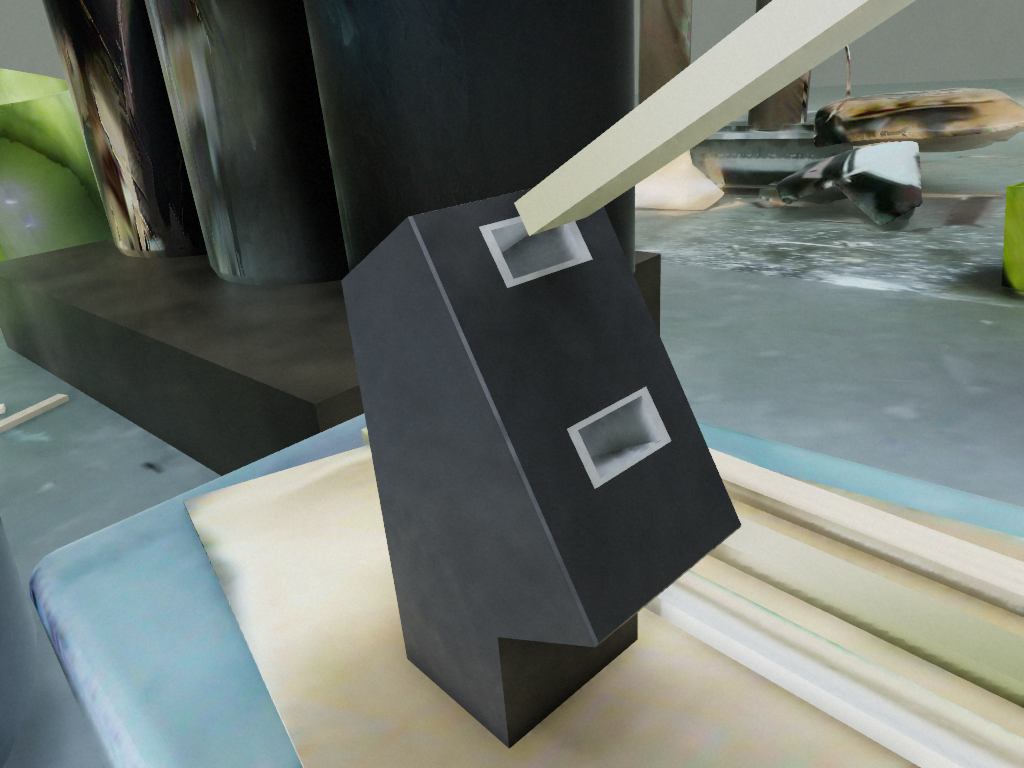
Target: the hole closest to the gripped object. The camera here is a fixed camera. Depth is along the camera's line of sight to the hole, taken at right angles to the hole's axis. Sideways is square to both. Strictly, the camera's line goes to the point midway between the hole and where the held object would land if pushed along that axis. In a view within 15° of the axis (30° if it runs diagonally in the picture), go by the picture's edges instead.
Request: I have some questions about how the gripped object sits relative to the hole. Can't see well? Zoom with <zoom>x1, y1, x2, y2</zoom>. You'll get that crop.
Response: <zoom>360, 0, 800, 440</zoom>
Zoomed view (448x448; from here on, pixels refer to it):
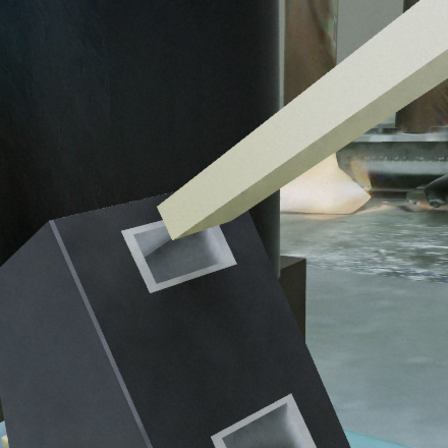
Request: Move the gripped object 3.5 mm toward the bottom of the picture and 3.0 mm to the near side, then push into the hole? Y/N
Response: Yes. It's already straight, so go ahead.
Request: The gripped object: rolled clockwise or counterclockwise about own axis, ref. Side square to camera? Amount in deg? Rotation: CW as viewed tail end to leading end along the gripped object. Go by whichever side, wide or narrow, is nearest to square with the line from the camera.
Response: clockwise, 13°
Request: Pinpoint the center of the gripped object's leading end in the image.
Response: [194, 215]
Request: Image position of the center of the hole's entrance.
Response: [181, 248]
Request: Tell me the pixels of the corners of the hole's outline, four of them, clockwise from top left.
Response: [133, 234], [206, 214], [226, 261], [155, 284]
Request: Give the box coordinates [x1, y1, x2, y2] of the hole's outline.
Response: [133, 214, 226, 284]
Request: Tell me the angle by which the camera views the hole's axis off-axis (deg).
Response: 44°
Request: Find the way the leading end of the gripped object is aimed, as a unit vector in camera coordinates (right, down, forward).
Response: [-0.55, 0.23, 0.80]
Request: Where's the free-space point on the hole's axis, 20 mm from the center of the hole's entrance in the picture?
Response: [258, 197]
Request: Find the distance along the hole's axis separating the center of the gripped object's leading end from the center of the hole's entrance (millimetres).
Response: 3.8 mm
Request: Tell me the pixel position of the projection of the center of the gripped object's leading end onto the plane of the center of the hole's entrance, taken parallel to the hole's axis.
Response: [181, 224]
